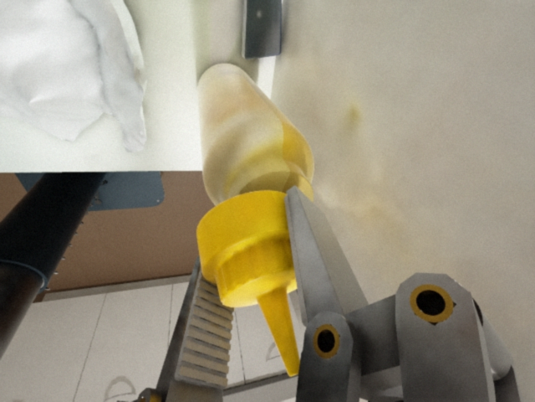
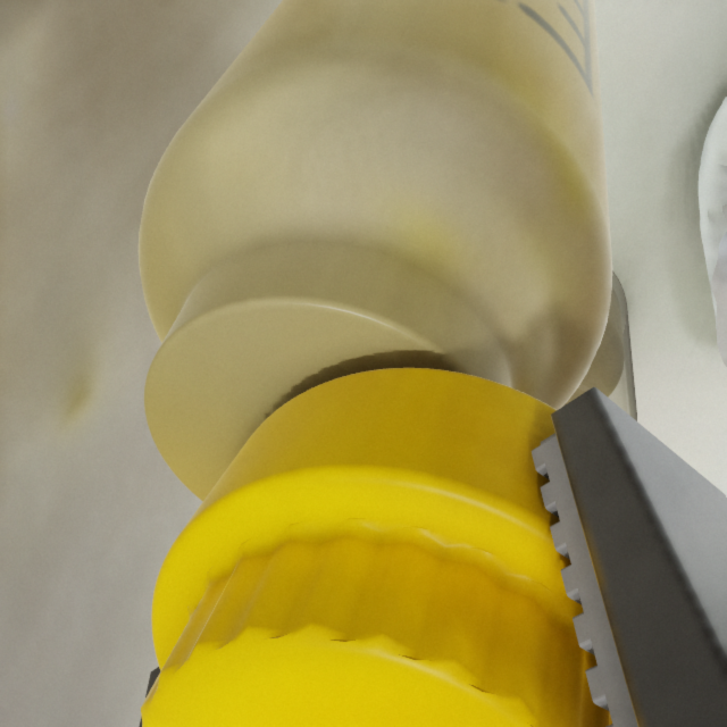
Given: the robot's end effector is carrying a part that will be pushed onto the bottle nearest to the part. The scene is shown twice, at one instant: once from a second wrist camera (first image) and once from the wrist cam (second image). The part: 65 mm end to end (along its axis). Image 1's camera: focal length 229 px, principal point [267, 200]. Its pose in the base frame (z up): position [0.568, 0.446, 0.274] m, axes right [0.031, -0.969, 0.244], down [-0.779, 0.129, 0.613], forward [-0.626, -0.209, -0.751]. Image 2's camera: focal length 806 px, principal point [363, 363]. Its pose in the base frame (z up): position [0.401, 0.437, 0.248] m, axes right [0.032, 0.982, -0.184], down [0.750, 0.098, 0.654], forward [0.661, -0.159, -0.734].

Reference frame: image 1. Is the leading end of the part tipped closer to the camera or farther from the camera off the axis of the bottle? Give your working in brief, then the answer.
If it were straight, the part would be seen about 45° from end-on
It's seen about 60° from end-on
Its rear end leans 60 - 45 = 15° farther from the camera, so its leading end points closer to the camera
So: closer

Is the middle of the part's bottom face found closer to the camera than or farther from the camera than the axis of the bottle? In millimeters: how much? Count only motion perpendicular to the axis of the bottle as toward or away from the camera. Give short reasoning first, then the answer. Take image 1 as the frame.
Image 1: leading end at [250, 224], bottle at [274, 207]
Image 2: leading end at [431, 563], bottle at [318, 449]
Let g be the gap along the axis, d the offset away from image 1's camera, and s the offset to the right in image 1
s ≈ -15.6 mm
In image 1 it looks 2.9 mm out along the axis: 0.69 g + 0.72 d + 0.06 s = 2.9
In image 2 it looks 9.1 mm out along the axis: 0.76 g - 0.56 d + 0.33 s = 9.1
Solving: g = 13.3 mm, d = -7.4 mm
So: closer, 7.4 mm

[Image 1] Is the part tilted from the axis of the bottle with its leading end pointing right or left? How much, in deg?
0 degrees

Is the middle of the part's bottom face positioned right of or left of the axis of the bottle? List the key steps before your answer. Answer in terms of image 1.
Leading end at [250, 224], bottle at [274, 207]
Gap along the axis ≈ 13.3 mm
Pushed straight on, it lands at [245, 207]
Its miss has a component of 27.2 px left
Scale that way ≈ 1.75 px/mm
Offset = 27.2 / 1.75 = 15.5 mm
So: left
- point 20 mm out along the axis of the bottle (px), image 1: [284, 232]
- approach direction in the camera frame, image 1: [-0.24, -0.61, 0.75]
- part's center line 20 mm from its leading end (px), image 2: [395, 693]
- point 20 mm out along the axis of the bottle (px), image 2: [280, 575]
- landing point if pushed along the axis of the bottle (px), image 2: [443, 479]
